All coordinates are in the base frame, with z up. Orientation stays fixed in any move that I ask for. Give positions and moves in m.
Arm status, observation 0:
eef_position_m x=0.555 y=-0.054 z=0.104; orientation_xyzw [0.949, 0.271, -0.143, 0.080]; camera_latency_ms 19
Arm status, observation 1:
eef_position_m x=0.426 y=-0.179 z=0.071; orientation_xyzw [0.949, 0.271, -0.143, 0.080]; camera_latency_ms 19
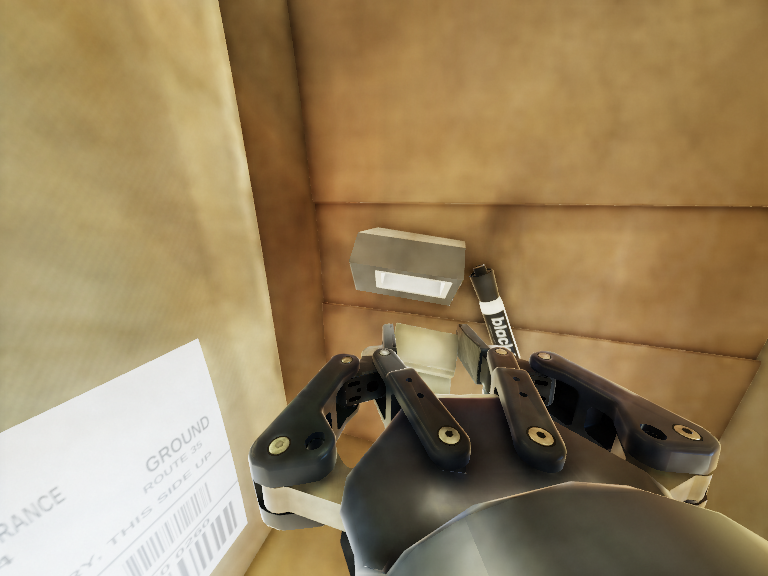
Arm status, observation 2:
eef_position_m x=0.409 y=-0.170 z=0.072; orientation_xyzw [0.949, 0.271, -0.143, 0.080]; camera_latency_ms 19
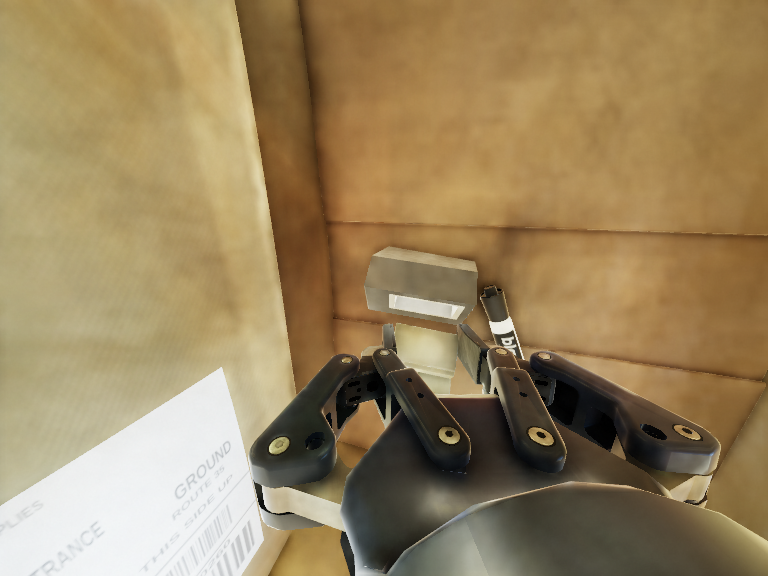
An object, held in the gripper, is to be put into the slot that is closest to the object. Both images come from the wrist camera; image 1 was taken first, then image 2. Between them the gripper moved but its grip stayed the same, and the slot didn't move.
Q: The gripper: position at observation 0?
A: x=0.555 y=-0.054 z=0.104
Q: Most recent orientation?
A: [0.949, 0.271, -0.143, 0.080]
